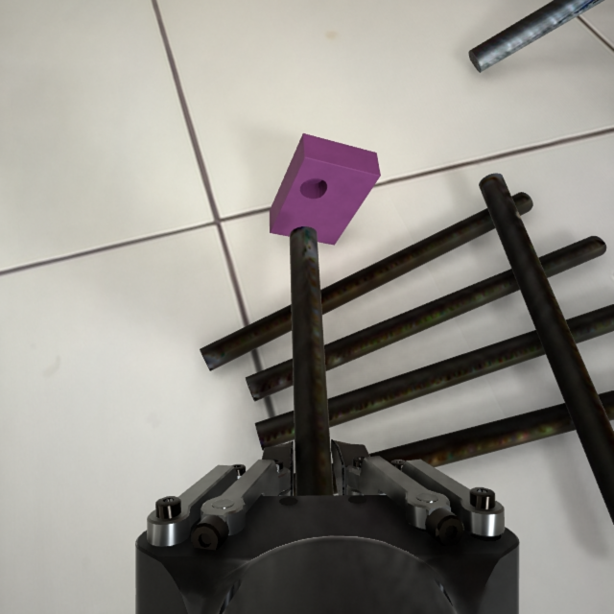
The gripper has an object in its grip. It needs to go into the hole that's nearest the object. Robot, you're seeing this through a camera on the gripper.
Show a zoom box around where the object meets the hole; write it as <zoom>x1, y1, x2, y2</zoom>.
<zoom>200, 120, 400, 320</zoom>
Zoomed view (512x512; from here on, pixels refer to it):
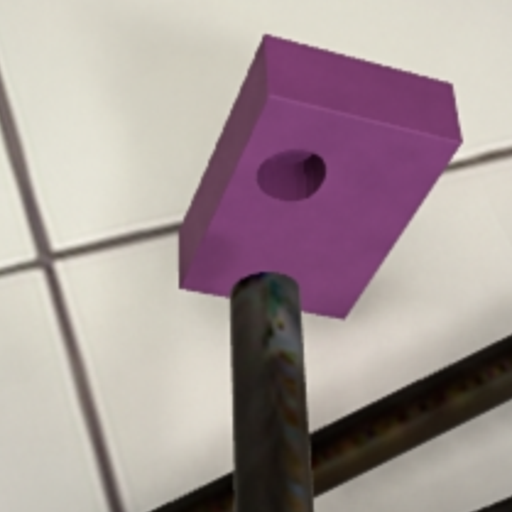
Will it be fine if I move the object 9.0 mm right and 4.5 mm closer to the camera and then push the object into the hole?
Not yet. Tilt the object's back end 3° farther from the camera, pivoting on its leading end. Then make that move, and slide it straight in.
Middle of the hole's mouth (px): (292, 175)
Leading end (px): (266, 296)
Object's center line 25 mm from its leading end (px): (269, 374)
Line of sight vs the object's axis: 48°
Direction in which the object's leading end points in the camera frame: [-0.04, -0.84, 0.55]
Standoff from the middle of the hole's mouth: 35.4 mm
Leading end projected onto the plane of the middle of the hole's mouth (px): (259, 190)
